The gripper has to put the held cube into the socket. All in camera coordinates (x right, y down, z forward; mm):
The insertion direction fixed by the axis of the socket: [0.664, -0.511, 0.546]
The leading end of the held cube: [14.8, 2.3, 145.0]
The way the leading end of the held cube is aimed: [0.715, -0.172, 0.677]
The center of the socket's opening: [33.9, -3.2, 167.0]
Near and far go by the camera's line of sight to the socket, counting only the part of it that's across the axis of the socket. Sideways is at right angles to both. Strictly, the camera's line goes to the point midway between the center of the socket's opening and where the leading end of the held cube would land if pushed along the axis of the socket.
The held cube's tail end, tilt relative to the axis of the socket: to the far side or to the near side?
Near side
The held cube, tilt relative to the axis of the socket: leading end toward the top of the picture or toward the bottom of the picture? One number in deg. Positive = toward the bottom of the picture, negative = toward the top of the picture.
16
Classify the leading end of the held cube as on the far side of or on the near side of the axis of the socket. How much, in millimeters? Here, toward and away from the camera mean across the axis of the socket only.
9.2 mm to the near side
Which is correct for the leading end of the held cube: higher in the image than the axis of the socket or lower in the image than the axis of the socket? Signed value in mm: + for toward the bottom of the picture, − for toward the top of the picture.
-6.3
